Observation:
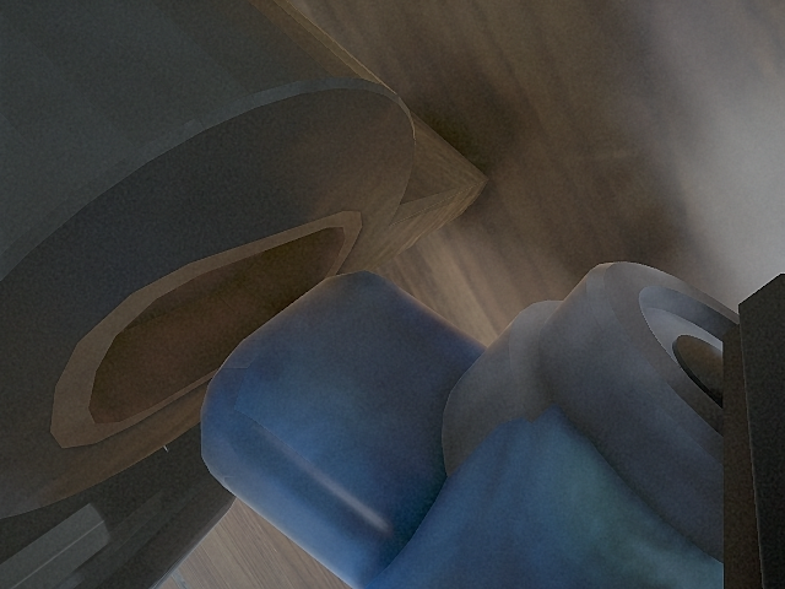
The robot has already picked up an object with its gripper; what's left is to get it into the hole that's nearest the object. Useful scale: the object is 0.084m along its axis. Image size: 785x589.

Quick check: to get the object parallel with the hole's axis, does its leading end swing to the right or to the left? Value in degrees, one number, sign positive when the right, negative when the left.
9
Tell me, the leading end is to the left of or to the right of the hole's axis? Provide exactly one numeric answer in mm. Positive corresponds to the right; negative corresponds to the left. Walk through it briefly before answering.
Leading end at [269, 335], hole at [240, 316]
Gap along the axis ≈ 3.7 mm
Pushed straight in, it lands at [250, 316]
Its miss has a component of 8.0 px to the right
Scale that way ≈ 7.72 px/mm
Offset = 8.0 / 7.72 = 1.0 mm
Answer: 1.0
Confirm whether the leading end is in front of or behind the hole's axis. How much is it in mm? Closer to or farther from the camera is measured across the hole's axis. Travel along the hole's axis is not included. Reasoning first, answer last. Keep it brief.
Leading end at [269, 335], hole at [240, 316]
Gap along the axis ≈ 3.7 mm
Pushed straight in, it lands at [250, 316]
Its miss has a component of 7.0 px away from the viewer
Scale that way ≈ 2.5 px/mm
Offset = 7.0 / 2.5 = 2.8 mm
Answer: behind, 2.8 mm
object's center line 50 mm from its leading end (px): [587, 568]
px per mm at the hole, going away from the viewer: 2.6
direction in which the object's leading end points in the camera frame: [-0.82, -0.56, 0.12]
